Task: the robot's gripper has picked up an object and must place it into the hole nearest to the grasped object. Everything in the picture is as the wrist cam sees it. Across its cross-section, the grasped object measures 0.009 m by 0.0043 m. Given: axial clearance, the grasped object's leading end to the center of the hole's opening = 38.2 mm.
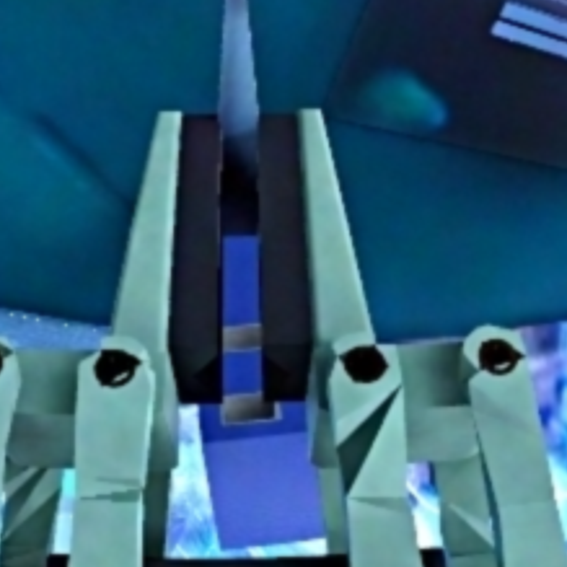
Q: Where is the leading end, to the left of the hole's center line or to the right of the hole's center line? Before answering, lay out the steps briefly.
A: Leading end at x=241, y=230, hole at x=240, y=338
Gap along the axis ≈ 38.2 mm
Pushed straight in, it lands at x=247, y=343
Its miss has a component of 7.1 px to the right
Scale that way ≈ 4.02 px/mm
Offset = 7.1 / 4.02 = 1.8 mm
=> Right
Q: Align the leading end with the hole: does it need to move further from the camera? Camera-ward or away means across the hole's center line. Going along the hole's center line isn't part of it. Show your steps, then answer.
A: Leading end at x=241, y=230, hole at x=240, y=338
Gap along the axis ≈ 38.2 mm
Pushed straight in, it lands at x=247, y=343
Its miss has a component of 5.4 px nearer to the camera
Scale that way ≈ 3.09 px/mm
Offset = 5.4 / 3.09 = 1.7 mm
=> Yes
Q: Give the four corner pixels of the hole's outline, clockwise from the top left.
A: x=215, y=329, x=262, y=324, x=266, y=347, x=217, y=352
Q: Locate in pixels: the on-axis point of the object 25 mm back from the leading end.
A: x=238, y=135
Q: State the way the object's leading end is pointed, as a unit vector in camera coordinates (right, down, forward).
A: [-0.03, 0.79, 0.61]
